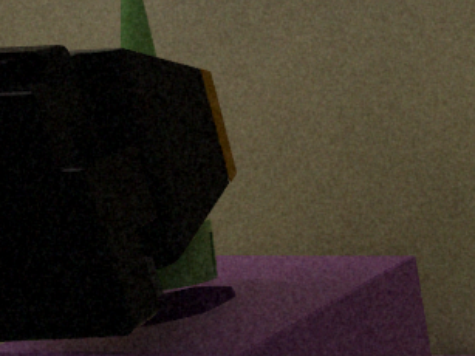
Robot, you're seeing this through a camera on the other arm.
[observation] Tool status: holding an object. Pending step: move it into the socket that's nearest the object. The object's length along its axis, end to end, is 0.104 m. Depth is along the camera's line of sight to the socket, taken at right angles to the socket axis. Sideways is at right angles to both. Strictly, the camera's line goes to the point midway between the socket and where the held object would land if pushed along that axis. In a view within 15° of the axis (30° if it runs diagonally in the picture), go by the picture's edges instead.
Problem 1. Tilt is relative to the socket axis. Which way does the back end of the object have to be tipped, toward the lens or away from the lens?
Toward the lens
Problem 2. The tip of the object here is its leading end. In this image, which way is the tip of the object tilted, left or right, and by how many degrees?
Left, 5 degrees
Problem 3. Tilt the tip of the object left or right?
Right
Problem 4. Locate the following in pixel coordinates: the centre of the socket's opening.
[174, 305]
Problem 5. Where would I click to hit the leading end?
[165, 283]
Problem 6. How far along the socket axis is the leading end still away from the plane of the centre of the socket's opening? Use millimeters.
8.6 mm
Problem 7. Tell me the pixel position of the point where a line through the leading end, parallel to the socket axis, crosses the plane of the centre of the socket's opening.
[170, 307]
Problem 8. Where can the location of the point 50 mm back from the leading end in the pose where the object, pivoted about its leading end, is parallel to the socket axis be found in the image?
[131, 136]
